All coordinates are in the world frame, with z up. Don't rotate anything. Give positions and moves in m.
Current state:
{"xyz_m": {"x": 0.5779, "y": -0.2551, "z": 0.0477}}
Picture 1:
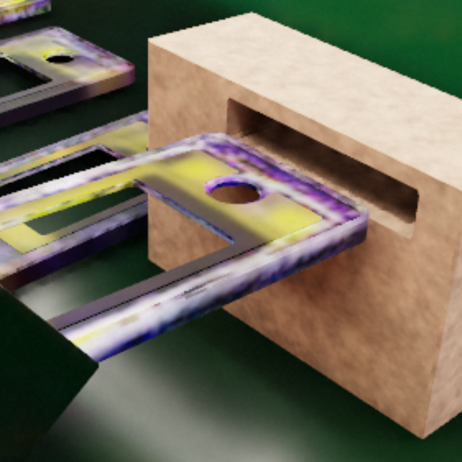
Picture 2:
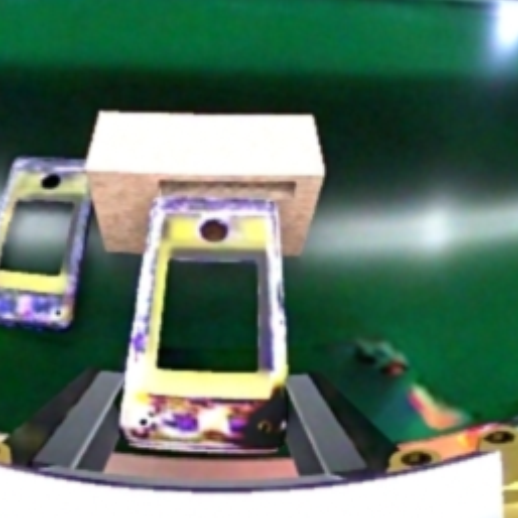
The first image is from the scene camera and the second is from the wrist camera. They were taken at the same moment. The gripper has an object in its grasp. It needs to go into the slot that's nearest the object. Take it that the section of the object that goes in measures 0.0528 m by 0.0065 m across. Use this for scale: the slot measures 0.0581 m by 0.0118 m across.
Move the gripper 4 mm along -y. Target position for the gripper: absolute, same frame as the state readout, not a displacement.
{"x": 0.5779, "y": -0.2591, "z": 0.0477}
